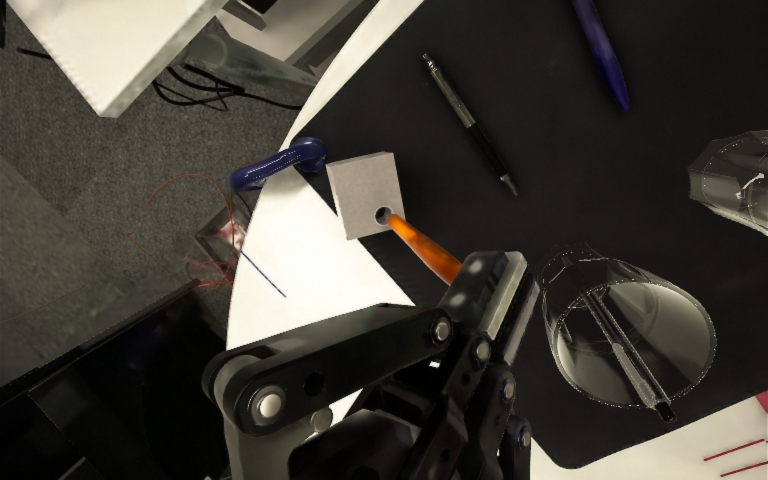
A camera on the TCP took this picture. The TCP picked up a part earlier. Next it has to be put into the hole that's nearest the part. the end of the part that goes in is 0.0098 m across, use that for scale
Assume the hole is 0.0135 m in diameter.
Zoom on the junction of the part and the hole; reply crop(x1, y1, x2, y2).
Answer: crop(330, 160, 430, 260)
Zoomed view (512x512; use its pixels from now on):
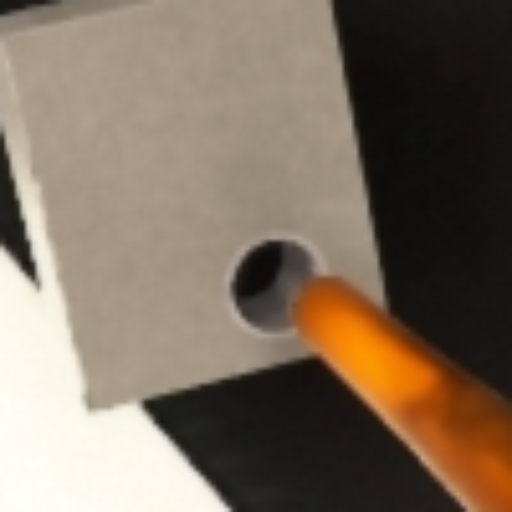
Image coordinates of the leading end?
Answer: x=289, y=279
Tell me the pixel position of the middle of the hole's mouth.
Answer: x=277, y=286
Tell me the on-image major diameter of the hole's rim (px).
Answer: 93
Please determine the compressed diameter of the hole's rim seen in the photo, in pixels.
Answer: 88
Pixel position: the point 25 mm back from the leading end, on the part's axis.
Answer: x=344, y=326
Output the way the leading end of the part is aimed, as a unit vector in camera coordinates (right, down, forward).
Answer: [-0.28, -0.31, 0.91]
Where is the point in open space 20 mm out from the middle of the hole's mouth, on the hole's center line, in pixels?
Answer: x=313, y=313
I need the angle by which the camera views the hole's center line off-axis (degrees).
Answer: 18
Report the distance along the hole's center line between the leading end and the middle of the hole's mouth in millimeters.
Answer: 3.0 mm
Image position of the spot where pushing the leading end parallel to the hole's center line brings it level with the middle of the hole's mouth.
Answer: x=284, y=275
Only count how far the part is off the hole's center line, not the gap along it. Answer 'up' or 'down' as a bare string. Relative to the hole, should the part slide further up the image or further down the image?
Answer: down
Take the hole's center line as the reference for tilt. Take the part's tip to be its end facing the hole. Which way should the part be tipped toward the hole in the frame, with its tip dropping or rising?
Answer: dropping
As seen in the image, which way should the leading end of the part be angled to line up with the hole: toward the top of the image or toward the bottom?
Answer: bottom
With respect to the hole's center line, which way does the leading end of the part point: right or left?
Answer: Left
